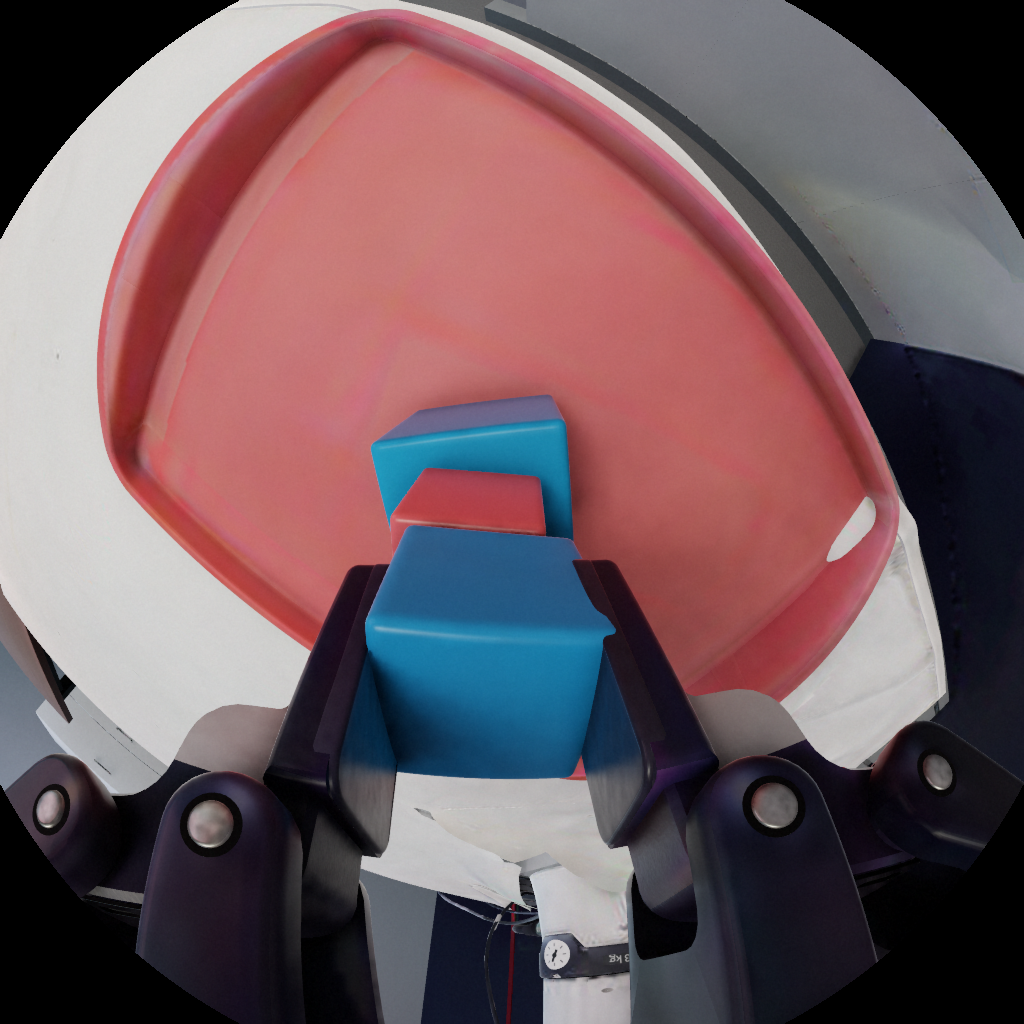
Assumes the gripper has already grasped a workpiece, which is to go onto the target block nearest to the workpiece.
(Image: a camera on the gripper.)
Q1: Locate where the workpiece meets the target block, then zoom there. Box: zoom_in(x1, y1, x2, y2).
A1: zoom_in(310, 500, 650, 840)
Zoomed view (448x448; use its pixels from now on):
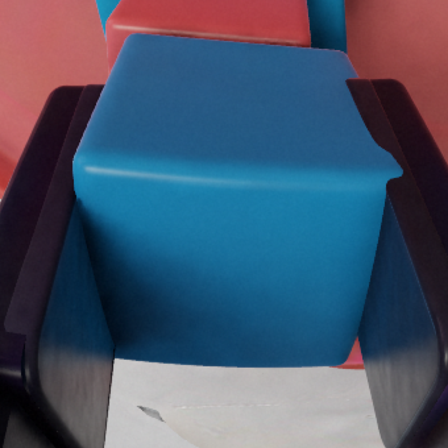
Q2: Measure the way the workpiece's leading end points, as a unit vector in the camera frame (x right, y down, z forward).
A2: [-0.07, -0.33, 0.94]
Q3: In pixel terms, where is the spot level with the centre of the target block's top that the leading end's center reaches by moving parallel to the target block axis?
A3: (231,115)
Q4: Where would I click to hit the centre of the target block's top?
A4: (203,116)
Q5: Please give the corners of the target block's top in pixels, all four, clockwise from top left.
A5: (102,19), (313,38), (290,195), (115,177)
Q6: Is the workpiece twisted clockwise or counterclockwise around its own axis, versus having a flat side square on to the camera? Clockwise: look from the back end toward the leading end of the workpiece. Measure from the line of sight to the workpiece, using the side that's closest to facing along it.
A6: Clockwise
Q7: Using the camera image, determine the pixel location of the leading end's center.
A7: (228,134)
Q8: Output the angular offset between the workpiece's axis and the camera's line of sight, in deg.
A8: 32°
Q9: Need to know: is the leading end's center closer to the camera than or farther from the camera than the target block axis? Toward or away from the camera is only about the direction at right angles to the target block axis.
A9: Closer
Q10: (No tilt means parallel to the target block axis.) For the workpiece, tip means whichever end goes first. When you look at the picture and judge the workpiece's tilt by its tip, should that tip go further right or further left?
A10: The tip should go further right.
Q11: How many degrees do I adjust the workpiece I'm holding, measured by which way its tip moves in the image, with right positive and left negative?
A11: 5°
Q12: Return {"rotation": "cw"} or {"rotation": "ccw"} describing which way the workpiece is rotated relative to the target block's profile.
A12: {"rotation": "cw"}
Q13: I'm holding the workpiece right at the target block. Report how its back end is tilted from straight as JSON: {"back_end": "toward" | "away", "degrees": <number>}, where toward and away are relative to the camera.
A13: {"back_end": "toward", "degrees": 6}
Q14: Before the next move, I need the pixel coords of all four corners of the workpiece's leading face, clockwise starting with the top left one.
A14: (126,28), (348,47), (313,216), (126,204)
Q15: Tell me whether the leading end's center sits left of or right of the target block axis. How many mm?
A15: Right, 4 mm
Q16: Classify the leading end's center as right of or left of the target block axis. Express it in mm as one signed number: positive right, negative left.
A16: +4
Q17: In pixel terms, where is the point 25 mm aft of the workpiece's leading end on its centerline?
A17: (232,263)
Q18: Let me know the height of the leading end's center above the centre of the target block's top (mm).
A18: 5 mm
